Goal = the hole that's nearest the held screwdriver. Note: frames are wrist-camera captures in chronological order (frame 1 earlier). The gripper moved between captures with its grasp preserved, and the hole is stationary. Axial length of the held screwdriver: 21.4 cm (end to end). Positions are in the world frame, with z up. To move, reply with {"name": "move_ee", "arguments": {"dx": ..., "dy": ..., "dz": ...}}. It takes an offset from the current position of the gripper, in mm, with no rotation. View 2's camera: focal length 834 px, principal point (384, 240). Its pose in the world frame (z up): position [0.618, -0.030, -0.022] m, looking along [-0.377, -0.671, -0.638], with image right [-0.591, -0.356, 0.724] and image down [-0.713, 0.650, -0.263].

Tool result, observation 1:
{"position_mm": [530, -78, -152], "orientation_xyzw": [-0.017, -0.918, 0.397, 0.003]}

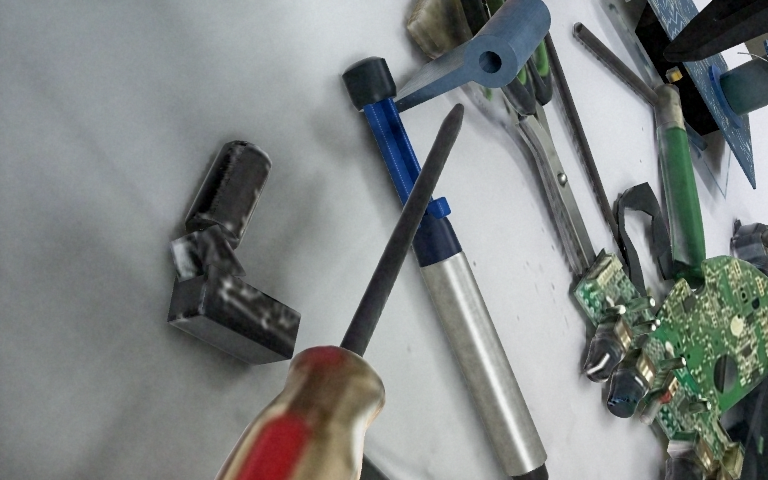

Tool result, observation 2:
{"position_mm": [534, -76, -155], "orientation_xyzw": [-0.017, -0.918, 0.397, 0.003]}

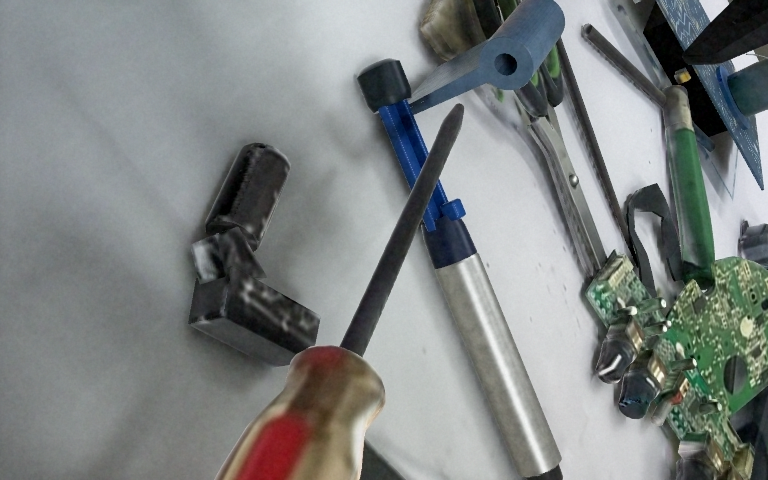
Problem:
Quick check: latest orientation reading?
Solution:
[-0.017, -0.918, 0.397, 0.003]
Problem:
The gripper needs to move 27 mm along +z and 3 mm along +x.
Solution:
{"name": "move_ee", "arguments": {"dx": 3, "dy": 0, "dz": 27}}
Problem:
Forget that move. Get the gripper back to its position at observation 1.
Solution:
{"name": "move_ee", "arguments": {"dx": -4, "dy": -2, "dz": 3}}
